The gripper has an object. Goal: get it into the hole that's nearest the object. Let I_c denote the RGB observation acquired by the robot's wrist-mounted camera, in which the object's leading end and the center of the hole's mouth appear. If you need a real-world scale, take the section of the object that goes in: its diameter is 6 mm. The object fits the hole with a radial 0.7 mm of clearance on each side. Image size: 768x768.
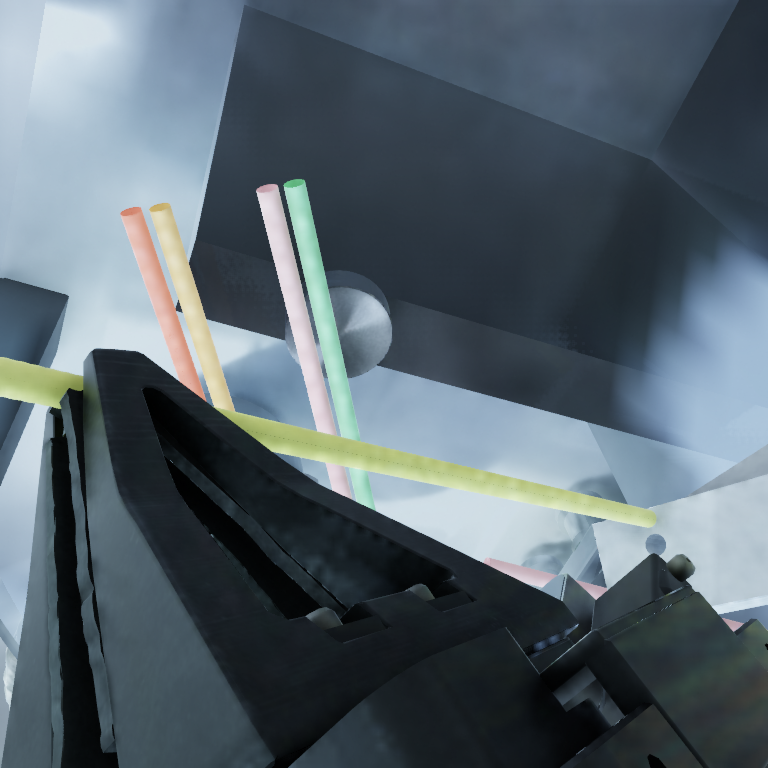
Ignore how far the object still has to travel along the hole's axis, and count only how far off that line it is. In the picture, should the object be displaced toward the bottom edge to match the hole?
Yes

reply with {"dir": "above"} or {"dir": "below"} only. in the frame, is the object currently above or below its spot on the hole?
{"dir": "above"}

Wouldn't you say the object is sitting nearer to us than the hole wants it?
No

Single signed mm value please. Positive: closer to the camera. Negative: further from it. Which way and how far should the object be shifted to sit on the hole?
1.6

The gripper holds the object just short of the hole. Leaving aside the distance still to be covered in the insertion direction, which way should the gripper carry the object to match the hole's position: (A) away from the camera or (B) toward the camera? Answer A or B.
B
